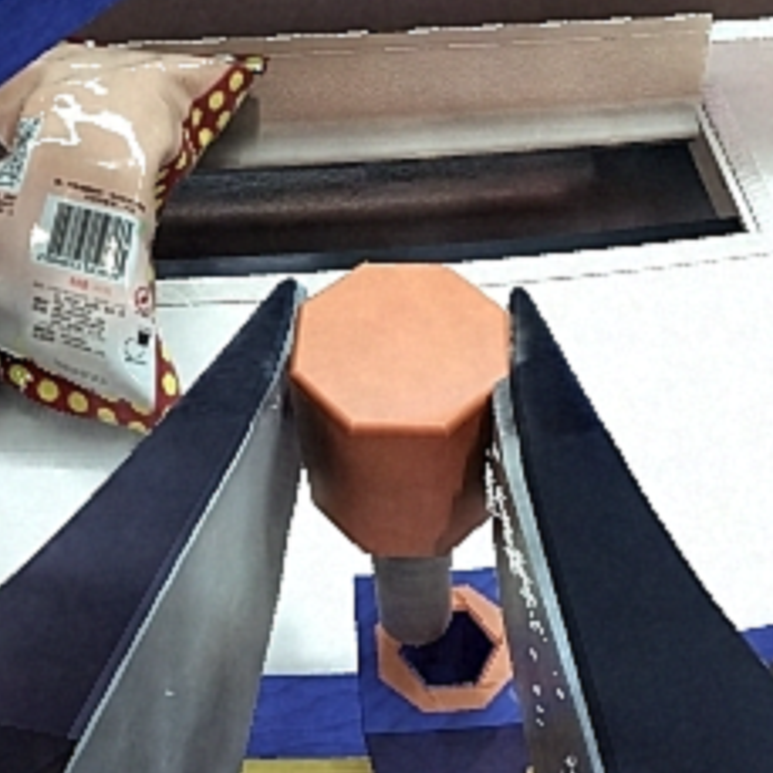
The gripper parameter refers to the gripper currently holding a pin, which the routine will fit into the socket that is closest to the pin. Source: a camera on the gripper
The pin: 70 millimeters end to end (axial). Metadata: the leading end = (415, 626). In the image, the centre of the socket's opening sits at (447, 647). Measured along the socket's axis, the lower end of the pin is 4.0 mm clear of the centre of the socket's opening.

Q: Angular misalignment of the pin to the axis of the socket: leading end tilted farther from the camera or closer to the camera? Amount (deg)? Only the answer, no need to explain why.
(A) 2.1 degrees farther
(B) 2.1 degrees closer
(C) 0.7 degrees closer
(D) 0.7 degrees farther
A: B

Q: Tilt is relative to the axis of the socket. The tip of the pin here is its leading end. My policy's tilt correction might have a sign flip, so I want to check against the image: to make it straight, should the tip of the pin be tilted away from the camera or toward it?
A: The tip should be tilted away from the camera.

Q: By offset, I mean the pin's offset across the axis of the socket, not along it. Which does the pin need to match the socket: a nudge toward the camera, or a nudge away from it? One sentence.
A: It needs a nudge toward the camera.

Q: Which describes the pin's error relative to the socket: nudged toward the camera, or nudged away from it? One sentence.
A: It's nudged away from the camera.

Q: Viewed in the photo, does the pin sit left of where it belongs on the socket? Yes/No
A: Yes

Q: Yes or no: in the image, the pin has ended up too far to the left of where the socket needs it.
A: Yes

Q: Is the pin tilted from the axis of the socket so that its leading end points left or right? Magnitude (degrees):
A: 0.5 degrees right
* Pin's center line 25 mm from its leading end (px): (411, 553)
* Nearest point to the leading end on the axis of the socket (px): (447, 639)
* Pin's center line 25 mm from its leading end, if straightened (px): (413, 560)
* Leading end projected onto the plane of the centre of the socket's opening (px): (416, 635)
